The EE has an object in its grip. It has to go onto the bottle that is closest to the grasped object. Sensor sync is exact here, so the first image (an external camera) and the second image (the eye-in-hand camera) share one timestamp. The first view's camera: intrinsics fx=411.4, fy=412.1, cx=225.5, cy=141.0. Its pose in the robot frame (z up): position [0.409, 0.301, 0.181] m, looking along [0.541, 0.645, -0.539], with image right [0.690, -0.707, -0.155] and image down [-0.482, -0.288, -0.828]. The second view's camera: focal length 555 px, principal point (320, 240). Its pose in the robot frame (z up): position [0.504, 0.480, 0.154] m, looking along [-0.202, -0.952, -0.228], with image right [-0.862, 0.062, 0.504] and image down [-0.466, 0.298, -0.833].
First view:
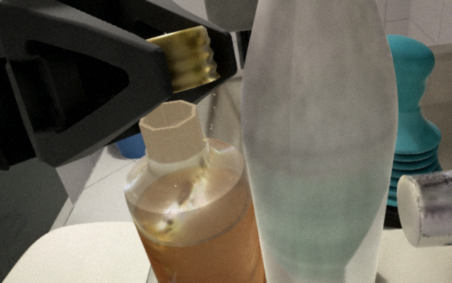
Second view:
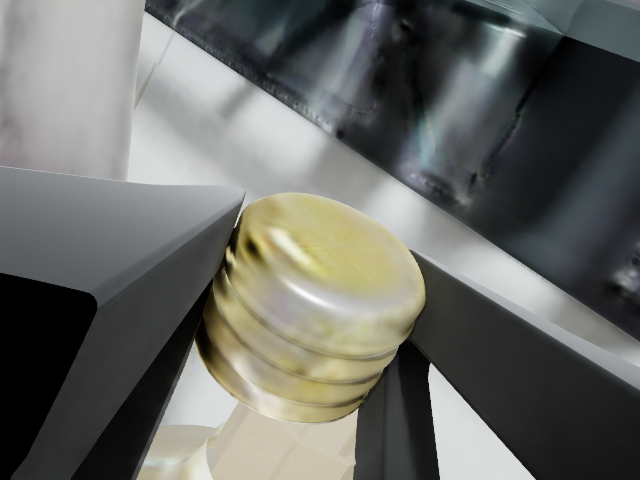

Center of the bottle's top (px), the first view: (168, 114)
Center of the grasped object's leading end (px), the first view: (183, 85)
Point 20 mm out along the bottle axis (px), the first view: (153, 60)
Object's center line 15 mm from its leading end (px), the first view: (171, 42)
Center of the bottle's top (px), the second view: (317, 409)
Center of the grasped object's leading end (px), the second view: (286, 344)
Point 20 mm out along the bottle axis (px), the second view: (390, 298)
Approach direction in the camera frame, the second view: [-0.50, 0.83, 0.23]
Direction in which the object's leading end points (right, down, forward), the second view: [-0.38, 0.78, 0.50]
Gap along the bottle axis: 6.9 mm
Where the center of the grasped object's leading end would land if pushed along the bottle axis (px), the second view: (262, 382)
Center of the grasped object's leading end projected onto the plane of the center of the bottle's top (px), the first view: (187, 103)
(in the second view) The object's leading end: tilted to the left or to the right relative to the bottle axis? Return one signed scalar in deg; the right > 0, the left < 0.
3
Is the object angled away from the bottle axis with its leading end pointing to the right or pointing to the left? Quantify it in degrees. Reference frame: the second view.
Right, 3°
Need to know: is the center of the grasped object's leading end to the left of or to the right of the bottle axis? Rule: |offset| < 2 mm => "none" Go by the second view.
Left
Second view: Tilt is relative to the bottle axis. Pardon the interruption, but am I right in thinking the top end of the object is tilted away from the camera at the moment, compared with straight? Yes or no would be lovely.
No
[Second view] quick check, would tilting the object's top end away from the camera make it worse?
no
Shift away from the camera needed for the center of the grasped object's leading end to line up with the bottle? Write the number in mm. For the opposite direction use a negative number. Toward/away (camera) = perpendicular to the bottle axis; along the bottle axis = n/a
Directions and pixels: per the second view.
2.7
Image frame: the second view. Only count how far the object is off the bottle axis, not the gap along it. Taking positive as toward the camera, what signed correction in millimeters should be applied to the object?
-2.7 mm
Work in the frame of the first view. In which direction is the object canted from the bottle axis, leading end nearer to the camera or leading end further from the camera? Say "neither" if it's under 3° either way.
Nearer
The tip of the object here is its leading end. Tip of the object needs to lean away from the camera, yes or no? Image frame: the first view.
Yes
